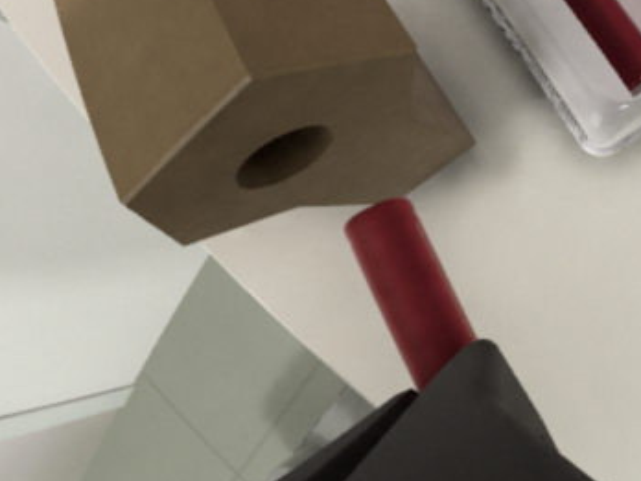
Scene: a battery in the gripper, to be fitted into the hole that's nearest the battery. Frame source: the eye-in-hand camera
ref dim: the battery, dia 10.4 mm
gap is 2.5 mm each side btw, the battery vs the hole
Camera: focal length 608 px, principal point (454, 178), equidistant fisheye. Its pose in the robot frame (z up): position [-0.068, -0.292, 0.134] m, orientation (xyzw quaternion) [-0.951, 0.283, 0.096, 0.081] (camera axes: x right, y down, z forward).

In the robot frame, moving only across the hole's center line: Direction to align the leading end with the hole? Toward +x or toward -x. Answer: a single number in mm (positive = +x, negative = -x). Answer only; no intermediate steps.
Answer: -6.5
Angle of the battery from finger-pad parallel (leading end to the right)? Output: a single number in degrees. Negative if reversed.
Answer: -1
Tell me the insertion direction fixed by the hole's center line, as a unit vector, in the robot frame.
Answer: [0.00, 1.00, 0.00]
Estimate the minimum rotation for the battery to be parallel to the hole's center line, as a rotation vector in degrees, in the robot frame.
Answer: [2, 0, 6]
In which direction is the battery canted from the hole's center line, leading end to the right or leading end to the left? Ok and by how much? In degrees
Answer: 6° right
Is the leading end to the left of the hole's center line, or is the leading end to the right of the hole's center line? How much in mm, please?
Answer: 7.3 mm right
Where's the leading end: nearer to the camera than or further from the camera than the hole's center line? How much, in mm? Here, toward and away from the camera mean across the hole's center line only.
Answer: 1.5 mm further
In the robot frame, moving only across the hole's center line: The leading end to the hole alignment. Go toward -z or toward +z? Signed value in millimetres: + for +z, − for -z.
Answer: 3.8
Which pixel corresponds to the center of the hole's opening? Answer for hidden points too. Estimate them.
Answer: (285, 158)
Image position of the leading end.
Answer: (375, 210)
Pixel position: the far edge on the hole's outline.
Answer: (296, 174)
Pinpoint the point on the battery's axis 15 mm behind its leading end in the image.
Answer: (421, 310)
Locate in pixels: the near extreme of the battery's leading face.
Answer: (371, 201)
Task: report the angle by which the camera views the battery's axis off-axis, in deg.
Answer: 77
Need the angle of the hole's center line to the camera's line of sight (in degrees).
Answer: 68
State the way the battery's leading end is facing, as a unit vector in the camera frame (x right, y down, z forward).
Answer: [-0.43, -0.87, 0.22]
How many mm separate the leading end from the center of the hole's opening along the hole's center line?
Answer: 12.5 mm
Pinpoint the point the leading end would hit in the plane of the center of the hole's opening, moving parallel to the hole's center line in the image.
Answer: (332, 136)
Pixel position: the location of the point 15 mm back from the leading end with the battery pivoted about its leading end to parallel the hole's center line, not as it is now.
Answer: (431, 305)
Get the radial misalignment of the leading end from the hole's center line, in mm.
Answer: 7.5
